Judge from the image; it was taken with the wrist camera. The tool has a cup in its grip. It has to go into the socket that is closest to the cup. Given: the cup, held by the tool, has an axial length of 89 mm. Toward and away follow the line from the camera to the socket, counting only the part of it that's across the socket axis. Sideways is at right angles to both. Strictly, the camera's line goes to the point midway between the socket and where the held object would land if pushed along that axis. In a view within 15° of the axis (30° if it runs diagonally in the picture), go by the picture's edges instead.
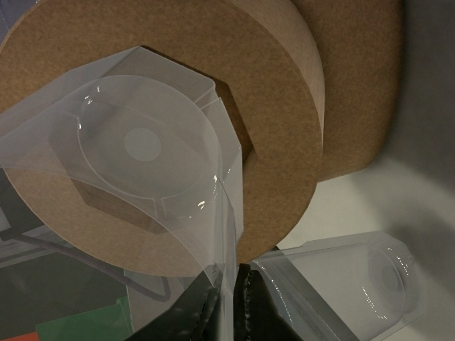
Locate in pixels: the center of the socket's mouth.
[150, 149]
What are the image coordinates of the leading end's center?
[145, 139]
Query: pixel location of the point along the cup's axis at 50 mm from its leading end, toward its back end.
[101, 223]
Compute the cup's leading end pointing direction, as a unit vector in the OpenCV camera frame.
[0.11, -0.53, 0.84]
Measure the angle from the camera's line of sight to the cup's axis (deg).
31°
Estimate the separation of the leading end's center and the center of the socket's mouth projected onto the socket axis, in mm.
2.4 mm
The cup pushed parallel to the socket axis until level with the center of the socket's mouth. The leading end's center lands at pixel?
[147, 136]
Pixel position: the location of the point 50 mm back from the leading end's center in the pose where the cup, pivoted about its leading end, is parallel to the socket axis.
[98, 226]
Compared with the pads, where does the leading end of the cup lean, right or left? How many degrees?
right, 4°
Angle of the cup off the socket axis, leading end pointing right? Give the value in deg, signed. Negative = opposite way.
-1
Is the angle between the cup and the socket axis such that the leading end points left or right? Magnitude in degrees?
left, 1°
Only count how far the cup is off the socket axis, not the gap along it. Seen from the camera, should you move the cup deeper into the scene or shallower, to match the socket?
Deeper
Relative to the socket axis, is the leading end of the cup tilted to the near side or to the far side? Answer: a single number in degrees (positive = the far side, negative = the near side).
+1
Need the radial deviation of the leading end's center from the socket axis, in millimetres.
5.0 mm
